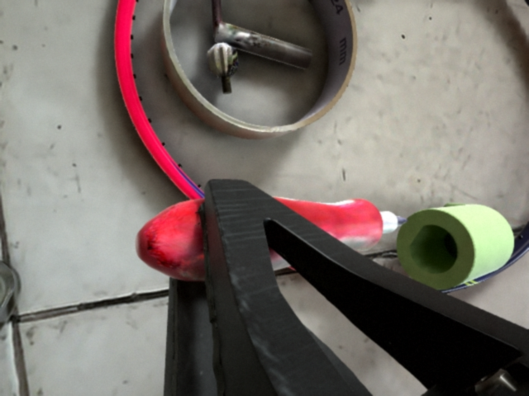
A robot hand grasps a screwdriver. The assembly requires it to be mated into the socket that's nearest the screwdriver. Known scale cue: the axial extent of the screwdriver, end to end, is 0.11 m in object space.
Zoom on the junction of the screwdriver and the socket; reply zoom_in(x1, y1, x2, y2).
zoom_in(280, 130, 490, 340)
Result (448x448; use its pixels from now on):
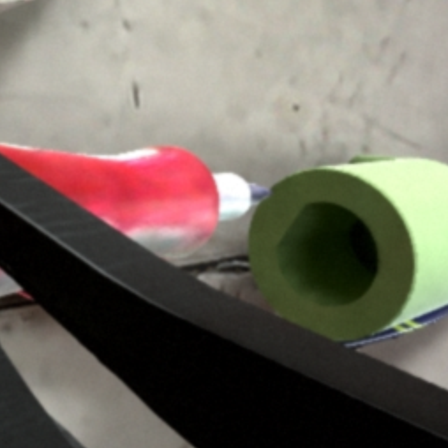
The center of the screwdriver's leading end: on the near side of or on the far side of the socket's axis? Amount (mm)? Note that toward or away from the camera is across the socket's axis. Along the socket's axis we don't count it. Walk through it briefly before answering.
Leading end at [274, 192], socket at [324, 254]
Gap along the axis ≈ 21.3 mm
Pushed straight in, it lands at [329, 184]
Its miss has a component of 21.7 px to the near side
Scale that way ≈ 4.74 px/mm
Offset = 21.7 / 4.74 = 4.6 mm
Answer: 4.6 mm to the near side
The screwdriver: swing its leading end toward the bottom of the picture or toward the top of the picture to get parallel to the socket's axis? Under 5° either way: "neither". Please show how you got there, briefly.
Leading end at [274, 192]
50 mm back along its center line: [97, 208]
If it were straight, that would be at [97, 215]
The difference has a component of 7.2 px toward the top of the picture
At about 6.85 px/mm, that's 7.2 / 6.85 = 1.1 mm
Its tail end leans asin(1.1 / 50) = 1° that way, so its leading end points toward the bottom of the picture
Answer: neither
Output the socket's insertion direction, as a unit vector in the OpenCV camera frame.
[0.76, -0.03, 0.65]
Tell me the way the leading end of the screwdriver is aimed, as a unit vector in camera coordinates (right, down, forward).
[0.76, -0.01, 0.65]
